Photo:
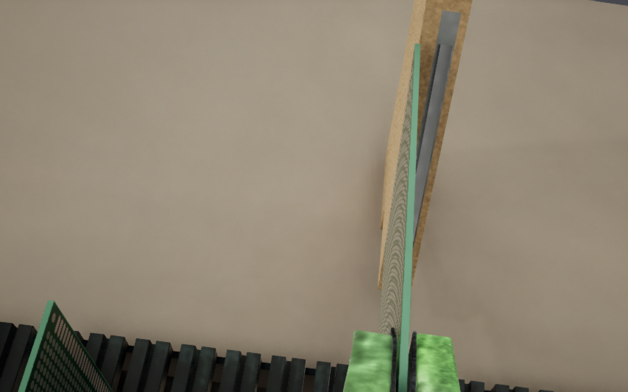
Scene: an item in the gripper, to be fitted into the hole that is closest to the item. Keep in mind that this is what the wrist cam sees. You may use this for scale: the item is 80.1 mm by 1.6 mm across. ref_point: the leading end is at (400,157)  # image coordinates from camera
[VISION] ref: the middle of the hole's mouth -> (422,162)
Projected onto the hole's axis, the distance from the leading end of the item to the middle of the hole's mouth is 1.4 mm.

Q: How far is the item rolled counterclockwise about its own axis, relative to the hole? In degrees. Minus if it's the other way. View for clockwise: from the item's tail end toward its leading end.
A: 1
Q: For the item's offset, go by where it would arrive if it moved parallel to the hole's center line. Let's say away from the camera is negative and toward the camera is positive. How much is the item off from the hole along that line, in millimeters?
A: +3 mm
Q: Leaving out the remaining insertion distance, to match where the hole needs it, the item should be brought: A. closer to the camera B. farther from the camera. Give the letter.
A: B
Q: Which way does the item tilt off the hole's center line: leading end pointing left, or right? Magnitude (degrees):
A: 0°
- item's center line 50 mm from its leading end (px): (393,274)
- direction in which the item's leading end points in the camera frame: [0.07, -0.69, 0.72]
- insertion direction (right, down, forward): [0.07, -0.68, 0.73]
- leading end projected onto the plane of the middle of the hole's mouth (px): (400,154)
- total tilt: 1°
